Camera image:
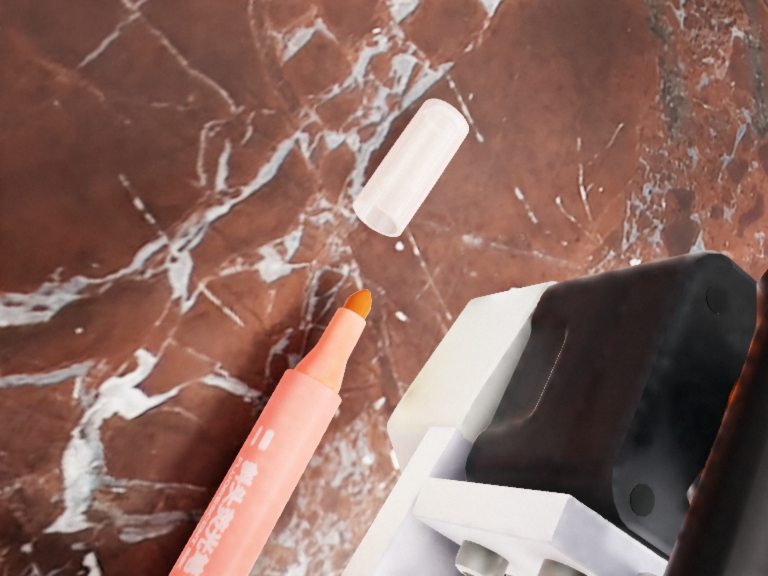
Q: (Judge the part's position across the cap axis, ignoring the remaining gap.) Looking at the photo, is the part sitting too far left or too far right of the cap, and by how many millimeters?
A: Too far right, 7.7 mm
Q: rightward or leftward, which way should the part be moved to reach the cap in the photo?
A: leftward
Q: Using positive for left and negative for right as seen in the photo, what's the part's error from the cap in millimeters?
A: -7.7 mm
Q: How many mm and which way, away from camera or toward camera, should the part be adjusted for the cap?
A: 2.5 mm away from the camera.
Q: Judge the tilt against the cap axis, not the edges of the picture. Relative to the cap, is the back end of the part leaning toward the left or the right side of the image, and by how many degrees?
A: Toward the right side, 4.2 degrees
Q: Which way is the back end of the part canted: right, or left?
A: It's canted right.
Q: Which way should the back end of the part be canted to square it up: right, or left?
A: It should be canted left.
